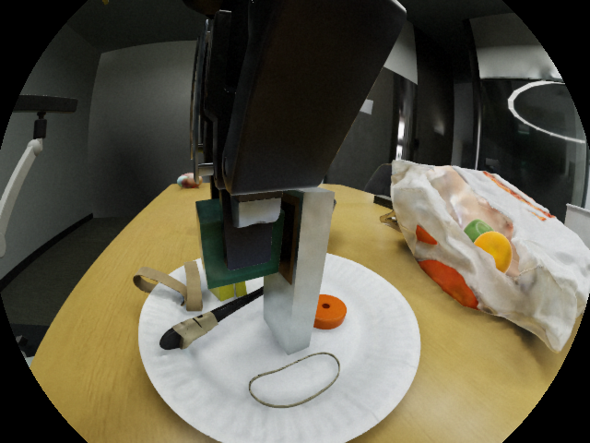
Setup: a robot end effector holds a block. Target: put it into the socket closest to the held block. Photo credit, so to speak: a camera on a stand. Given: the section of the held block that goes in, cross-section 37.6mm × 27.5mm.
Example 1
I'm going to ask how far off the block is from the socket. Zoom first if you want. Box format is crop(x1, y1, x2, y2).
crop(180, 140, 320, 280)
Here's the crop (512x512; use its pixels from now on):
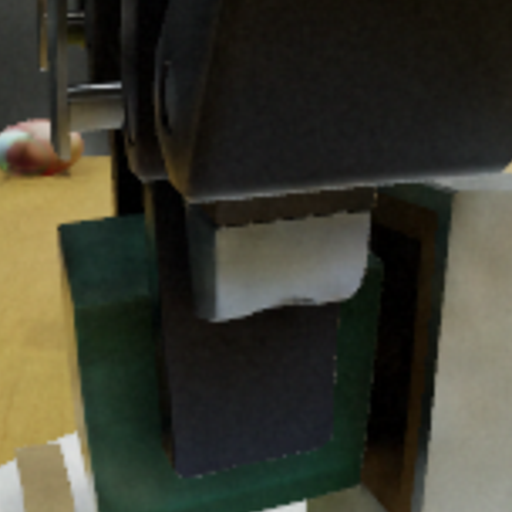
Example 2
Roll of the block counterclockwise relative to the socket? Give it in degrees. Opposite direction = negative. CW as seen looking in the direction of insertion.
-9.5
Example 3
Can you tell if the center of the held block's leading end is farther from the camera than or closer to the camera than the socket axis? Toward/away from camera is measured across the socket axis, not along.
Farther
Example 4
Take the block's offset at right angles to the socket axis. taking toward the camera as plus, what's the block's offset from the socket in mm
-3.1 mm
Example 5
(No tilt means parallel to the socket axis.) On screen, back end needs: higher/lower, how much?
Higher, 2.8°
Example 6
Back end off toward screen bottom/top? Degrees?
Toward screen bottom, 2.8°
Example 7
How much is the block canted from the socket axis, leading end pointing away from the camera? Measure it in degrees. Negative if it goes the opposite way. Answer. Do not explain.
-0.3
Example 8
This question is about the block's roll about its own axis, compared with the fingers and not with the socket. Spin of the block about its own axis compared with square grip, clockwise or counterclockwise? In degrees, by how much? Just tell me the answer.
1.8° clockwise
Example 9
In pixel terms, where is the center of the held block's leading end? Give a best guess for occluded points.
(337, 337)
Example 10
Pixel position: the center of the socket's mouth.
(365, 343)
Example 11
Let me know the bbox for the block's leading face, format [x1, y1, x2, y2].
[298, 190, 391, 485]
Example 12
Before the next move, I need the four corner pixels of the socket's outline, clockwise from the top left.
(334, 199), (422, 243), (400, 498), (324, 416)
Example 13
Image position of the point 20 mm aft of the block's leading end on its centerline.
(210, 358)
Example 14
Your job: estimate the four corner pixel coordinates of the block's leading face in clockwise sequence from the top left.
(310, 190), (391, 263), (365, 485), (298, 389)
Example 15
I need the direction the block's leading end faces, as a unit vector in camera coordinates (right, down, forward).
[0.86, -0.13, 0.49]
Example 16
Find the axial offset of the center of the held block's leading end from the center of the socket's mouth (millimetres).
3.1
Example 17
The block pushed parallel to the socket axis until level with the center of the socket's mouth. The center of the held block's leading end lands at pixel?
(355, 335)
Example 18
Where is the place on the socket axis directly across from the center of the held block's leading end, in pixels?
(346, 345)
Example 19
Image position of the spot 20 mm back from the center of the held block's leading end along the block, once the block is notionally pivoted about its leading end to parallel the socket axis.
(210, 351)
